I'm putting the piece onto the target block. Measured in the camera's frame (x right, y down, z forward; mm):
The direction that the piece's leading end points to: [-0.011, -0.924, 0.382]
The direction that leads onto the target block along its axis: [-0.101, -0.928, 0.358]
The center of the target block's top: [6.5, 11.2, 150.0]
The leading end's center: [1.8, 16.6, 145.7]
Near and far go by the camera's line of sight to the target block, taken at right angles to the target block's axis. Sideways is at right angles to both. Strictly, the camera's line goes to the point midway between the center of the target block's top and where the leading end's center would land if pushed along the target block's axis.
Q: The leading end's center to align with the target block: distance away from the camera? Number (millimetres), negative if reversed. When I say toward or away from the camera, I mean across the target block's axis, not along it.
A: 2.4
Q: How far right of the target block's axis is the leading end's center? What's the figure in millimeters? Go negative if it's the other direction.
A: -5.2
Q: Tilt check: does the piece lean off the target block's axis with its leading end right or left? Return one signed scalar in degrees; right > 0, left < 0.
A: 5
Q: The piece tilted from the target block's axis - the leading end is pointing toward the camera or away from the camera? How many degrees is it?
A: 2° away
